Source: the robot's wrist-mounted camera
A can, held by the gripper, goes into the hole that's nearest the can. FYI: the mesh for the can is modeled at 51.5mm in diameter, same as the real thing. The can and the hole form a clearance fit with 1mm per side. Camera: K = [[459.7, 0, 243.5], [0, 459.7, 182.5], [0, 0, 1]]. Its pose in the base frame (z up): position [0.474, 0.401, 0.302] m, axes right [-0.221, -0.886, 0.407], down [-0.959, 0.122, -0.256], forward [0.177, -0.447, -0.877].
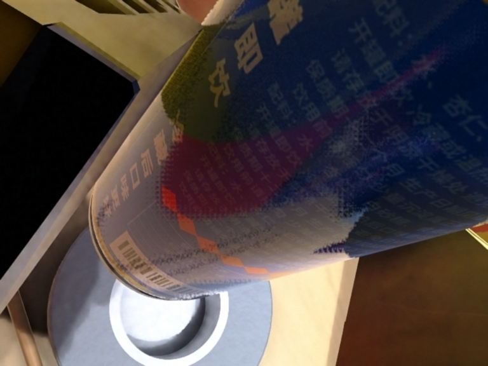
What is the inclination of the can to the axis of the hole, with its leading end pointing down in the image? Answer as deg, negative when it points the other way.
+4
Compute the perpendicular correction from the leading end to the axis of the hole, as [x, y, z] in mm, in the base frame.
[-29.6, -23.1, 0.0]
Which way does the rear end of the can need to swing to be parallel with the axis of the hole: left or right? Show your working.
Leading end at [171, 218]
50 mm back along its center line: [250, 163]
If it were straight, that would be at [232, 175]
The difference has a component of 18.6 px right
At about 4.2 px/mm, that's 18.6 / 4.2 = 4.4 mm
Its rear end leans asin(4.4 / 50) = 5° that way, so its leading end points left
Final answer: Left
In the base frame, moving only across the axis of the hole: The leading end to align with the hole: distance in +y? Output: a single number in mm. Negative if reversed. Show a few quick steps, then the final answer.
Move right ≈ 29.6 mm, along [-0.24, -0.97, 0.00]
Move down in the image ≈ 23.2 mm, along [-0.97, 0.24, 0.00]
y: 29.6 × -0.97 + 23.2 × 0.24 = -23.1 mm
Final answer: -23.1
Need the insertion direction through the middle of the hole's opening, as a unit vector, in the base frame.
[0.00, 0.00, -1.00]
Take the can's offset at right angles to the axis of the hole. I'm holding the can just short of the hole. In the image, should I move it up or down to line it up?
down
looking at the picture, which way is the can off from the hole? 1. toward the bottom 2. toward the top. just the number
2
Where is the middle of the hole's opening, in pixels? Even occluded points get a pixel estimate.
[172, 304]
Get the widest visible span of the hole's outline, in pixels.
108
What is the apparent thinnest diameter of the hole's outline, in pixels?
100
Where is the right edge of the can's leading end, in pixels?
[241, 226]
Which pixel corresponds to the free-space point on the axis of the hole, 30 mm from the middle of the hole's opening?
[189, 302]
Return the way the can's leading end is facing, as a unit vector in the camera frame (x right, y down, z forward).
[-0.49, 0.31, 0.82]
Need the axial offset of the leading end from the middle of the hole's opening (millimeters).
101.3
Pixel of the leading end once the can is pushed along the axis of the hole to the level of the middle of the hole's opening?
[117, 256]
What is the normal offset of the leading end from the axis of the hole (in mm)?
37.6
